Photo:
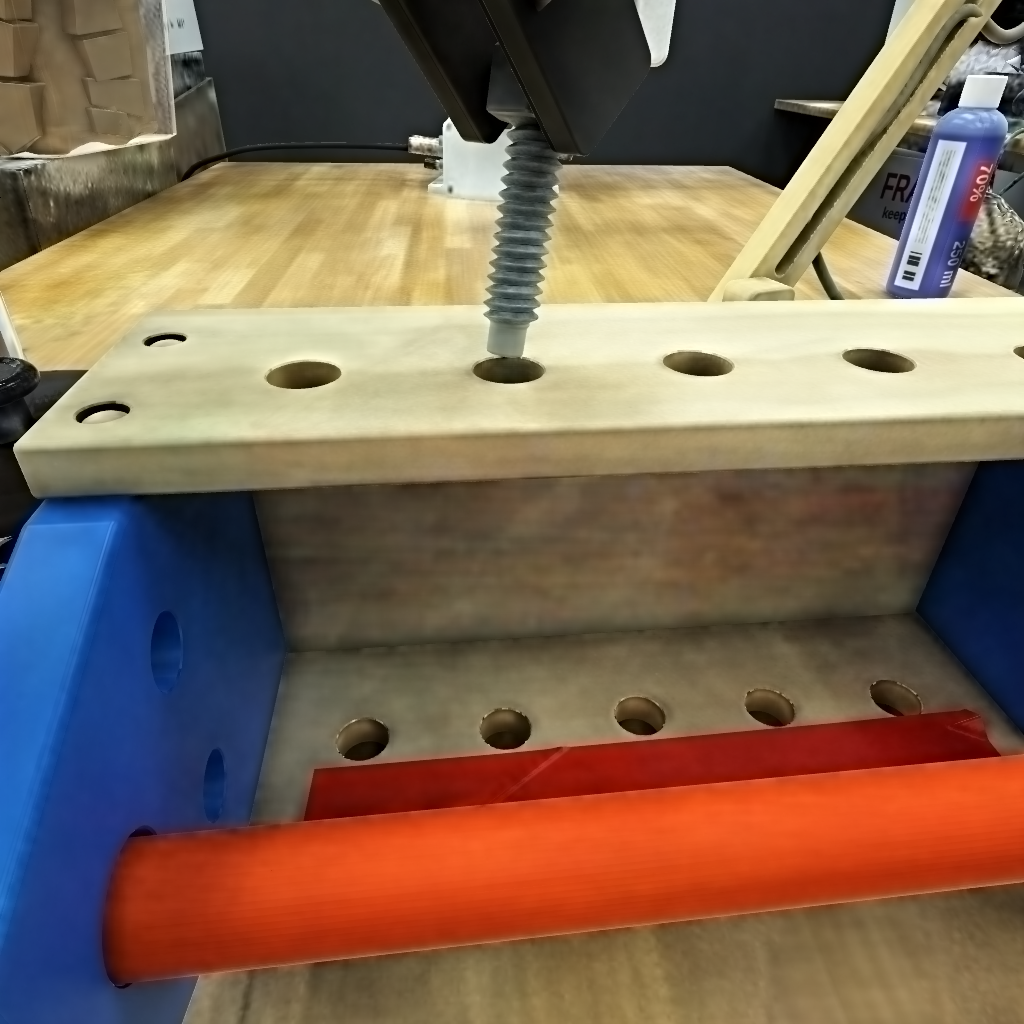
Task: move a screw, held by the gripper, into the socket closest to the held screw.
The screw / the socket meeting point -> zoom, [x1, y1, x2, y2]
[310, 170, 660, 520]
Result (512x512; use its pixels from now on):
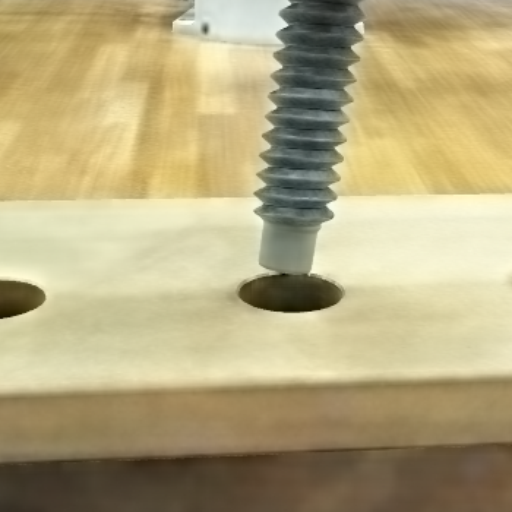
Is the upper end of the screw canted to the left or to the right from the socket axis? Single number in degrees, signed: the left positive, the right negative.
-8
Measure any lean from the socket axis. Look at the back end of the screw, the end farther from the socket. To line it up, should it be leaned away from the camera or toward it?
Toward it
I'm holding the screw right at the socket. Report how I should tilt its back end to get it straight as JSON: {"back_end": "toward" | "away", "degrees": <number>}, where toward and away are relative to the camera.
{"back_end": "toward", "degrees": 11}
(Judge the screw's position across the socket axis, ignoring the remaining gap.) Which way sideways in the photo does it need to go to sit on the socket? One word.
right
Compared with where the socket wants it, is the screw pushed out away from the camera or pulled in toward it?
Pulled in
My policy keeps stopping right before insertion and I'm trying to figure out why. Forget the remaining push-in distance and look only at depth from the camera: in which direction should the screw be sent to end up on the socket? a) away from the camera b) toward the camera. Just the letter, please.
a
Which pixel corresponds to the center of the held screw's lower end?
(284, 269)
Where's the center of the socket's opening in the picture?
(290, 291)
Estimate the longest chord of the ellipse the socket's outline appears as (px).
103 px
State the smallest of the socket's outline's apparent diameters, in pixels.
39 px
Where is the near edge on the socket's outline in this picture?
(290, 312)
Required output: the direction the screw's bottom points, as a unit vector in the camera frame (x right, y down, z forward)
[-0.16, 0.92, 0.37]
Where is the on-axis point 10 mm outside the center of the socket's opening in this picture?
(291, 220)
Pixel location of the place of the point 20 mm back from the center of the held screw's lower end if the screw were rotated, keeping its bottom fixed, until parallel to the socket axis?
(285, 116)
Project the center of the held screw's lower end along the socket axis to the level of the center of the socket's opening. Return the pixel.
(284, 295)
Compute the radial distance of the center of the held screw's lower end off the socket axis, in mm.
2 mm
